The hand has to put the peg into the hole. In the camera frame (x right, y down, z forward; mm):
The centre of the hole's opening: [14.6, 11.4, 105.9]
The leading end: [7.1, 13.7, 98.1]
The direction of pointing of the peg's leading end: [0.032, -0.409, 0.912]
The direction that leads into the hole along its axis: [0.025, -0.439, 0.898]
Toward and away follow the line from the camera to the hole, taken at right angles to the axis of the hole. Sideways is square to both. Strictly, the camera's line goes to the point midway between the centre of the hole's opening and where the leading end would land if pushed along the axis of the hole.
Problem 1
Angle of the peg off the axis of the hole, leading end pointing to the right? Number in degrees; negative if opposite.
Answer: 0
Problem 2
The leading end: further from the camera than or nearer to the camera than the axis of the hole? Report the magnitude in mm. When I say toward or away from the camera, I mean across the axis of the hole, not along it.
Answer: nearer, 2 mm
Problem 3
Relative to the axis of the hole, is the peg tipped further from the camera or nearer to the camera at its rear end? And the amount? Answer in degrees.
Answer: nearer, 2 deg
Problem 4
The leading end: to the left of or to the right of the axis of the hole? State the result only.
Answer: left
